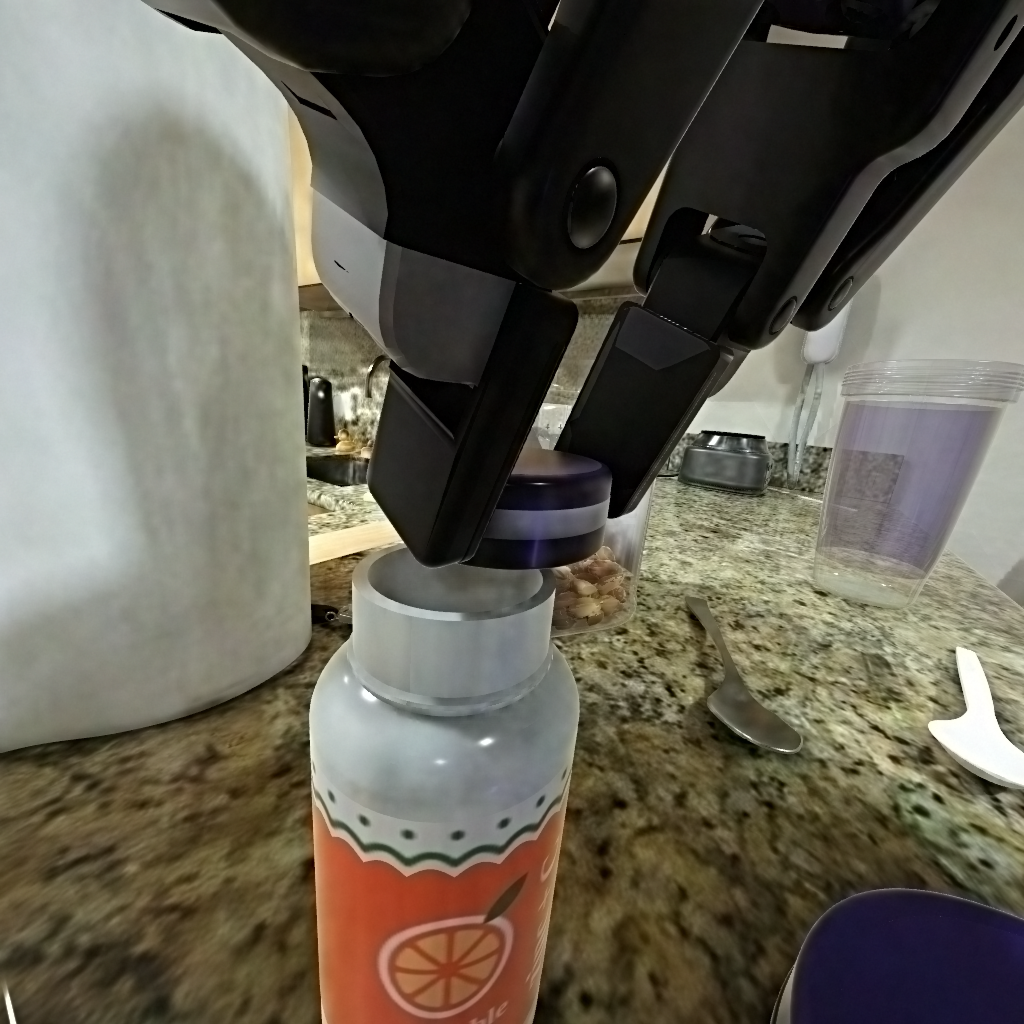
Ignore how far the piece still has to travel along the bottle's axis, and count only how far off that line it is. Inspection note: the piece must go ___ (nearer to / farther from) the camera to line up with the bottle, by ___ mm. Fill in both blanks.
Nearer to, 8.3 mm

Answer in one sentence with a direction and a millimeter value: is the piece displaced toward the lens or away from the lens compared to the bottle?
It is displaced 8.3 mm away from the lens.

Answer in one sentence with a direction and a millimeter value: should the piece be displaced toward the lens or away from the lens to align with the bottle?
It should be displaced 8.3 mm toward the lens.

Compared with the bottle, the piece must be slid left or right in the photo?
Left

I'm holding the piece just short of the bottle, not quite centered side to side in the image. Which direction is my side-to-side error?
Rightward.
